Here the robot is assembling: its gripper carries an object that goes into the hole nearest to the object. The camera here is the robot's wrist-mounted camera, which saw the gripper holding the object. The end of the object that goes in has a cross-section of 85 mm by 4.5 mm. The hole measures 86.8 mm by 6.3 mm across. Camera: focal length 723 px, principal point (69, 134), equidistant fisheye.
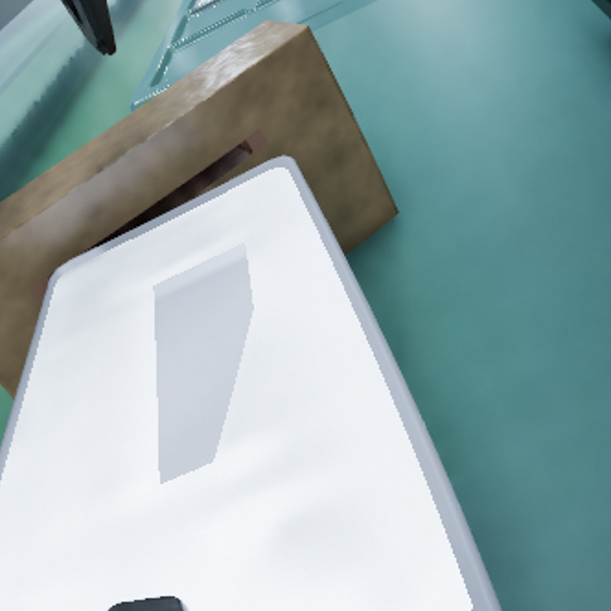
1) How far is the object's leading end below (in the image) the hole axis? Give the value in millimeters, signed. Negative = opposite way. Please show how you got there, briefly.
Leading end at (171, 217), hole at (151, 216)
Gap along the axis ≈ 26.8 mm
Pushed straight in, it lands at (148, 193)
Its miss has a component of 22.7 px toward the top of the picture
Scale that way ≈ 2.73 px/mm
Offset = 22.7 / 2.73 = 8.3 mm
Answer: -8.3

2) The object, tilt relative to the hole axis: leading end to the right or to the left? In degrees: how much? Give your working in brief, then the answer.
Leading end at (171, 217)
50 mm back along its center line: (173, 297)
If it were straight, that would be at (229, 277)
The difference has a component of 52.3 px to the left
At about 3.76 px/mm, that's 52.3 / 3.76 = 13.9 mm
Its back end leans asin(13.9 / 50) = 16° that way, so its leading end points to the right
Answer: right, 16 deg

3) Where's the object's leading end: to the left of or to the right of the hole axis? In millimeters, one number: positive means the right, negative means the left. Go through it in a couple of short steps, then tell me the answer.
Leading end at (171, 217), hole at (151, 216)
Gap along the axis ≈ 26.8 mm
Pushed straight in, it lands at (148, 193)
Its miss has a component of 3.5 px to the left
Scale that way ≈ 2.75 px/mm
Offset = 3.5 / 2.75 = 1.3 mm
Answer: -1.3

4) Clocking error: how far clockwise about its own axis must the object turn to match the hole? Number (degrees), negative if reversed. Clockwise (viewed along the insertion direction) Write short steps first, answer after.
Across its leading end, its midline runs from (67, 267) to (280, 161)
Matched to the hole, that would run from (69, 270) to (278, 158)
So it's rolled about 2° clockwise
Answer: -2
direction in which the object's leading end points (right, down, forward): [0.11, -0.30, 0.95]
